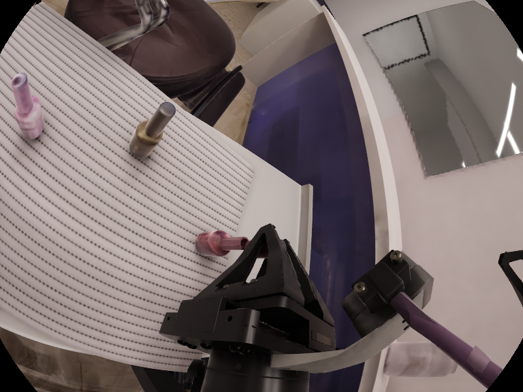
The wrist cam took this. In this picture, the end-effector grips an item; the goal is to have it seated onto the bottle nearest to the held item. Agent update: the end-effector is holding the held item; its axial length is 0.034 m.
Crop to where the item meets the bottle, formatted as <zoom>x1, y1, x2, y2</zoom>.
<zoom>200, 200, 300, 300</zoom>
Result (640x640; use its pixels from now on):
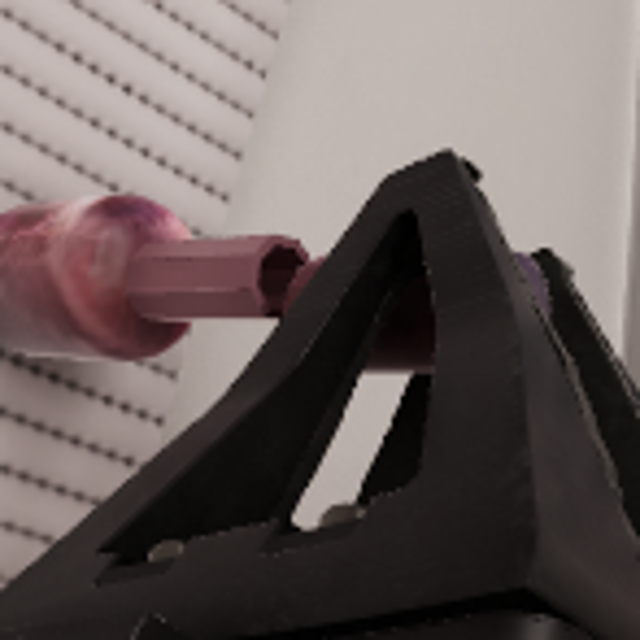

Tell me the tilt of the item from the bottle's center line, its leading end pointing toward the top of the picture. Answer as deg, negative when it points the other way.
0

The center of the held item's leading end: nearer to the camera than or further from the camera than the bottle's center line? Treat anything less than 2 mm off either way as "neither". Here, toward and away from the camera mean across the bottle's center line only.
further

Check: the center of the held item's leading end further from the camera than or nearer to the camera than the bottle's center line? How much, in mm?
3.3 mm further

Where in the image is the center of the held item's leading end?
[322, 314]

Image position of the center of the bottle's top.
[283, 277]

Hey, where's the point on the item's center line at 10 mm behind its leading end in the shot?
[375, 314]

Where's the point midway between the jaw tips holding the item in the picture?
[472, 228]

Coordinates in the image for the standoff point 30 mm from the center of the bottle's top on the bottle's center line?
[447, 270]

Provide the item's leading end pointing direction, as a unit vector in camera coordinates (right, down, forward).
[-0.73, 0.19, 0.66]

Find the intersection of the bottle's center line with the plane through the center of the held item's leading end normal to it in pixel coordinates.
[304, 277]

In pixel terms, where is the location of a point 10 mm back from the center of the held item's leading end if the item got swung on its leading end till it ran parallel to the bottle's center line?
[375, 314]

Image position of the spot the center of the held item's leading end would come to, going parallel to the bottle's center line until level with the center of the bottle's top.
[301, 315]

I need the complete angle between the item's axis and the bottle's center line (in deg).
1
